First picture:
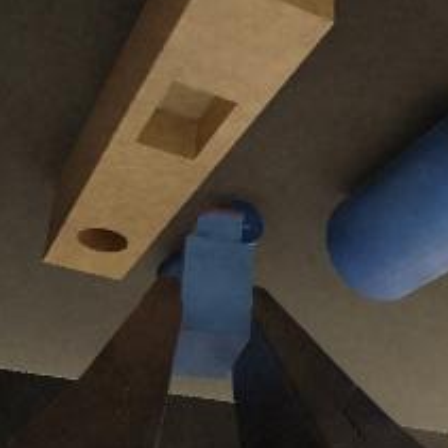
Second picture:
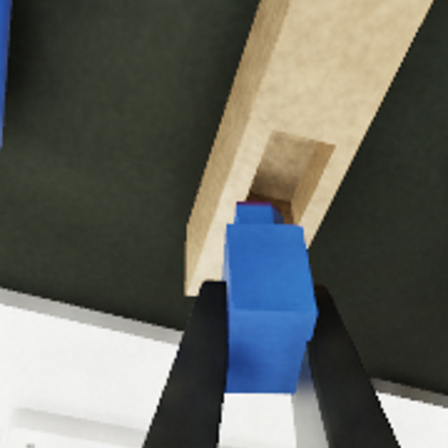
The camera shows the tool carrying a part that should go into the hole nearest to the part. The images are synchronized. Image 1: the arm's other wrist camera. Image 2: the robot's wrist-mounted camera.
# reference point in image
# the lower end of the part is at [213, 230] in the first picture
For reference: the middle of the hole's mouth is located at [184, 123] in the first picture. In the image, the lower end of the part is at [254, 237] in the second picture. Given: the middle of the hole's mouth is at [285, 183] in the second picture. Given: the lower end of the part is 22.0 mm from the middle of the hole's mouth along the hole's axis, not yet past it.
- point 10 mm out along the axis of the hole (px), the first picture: [179, 164]
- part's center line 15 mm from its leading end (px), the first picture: [208, 298]
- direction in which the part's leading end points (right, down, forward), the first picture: [0.05, -0.87, 0.48]
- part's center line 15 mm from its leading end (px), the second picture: [260, 298]
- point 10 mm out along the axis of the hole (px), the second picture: [290, 212]
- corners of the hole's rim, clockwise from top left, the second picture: [272, 129], [336, 145], [296, 230], [237, 217]
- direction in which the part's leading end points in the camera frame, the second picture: [-0.04, -0.73, 0.68]
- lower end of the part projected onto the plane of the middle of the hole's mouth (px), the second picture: [247, 169]
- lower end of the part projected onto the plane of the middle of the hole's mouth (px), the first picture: [220, 139]
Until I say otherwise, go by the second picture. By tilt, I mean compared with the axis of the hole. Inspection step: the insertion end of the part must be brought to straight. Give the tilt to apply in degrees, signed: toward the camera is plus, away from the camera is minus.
-3°
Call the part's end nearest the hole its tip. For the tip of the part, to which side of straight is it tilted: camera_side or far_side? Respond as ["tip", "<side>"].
["tip", "camera_side"]
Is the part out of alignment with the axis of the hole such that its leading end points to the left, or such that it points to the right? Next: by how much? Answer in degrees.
1 degree right
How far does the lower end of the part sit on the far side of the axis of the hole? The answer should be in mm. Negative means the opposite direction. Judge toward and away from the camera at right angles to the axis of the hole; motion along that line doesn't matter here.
-4.9
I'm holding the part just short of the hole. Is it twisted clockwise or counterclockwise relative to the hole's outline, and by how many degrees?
Counterclockwise, 13 degrees.
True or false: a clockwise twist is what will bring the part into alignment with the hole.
True
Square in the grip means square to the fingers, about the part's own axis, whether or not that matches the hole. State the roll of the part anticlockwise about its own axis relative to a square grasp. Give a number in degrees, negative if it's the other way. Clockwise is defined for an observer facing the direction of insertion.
0
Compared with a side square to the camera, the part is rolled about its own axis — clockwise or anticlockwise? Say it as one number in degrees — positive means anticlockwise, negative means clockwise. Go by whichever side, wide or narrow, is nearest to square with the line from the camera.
-9
